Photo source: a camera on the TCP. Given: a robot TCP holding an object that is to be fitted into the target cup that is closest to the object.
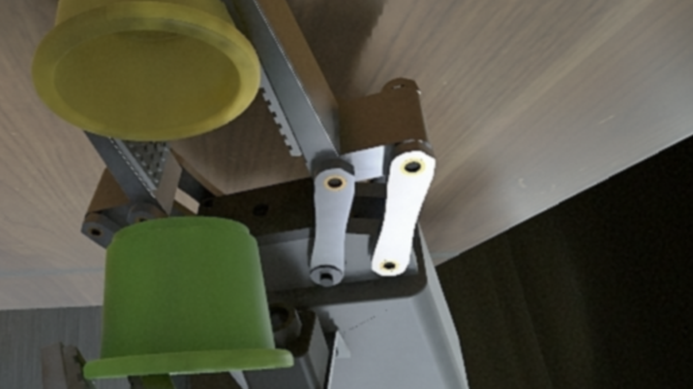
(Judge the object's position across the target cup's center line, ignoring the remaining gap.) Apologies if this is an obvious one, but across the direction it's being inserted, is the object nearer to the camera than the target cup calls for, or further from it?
further

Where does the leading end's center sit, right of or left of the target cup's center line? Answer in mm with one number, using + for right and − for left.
7

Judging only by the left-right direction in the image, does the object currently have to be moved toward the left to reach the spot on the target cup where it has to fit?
Yes

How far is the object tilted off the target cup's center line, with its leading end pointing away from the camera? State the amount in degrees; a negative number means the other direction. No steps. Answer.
-1.1

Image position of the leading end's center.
(181, 236)

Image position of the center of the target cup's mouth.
(147, 91)

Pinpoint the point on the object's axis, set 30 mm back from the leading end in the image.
(187, 354)

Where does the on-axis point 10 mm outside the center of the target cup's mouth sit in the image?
(147, 127)

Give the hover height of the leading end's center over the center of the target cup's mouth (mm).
30 mm

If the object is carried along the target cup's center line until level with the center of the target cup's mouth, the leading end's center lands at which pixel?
(176, 136)
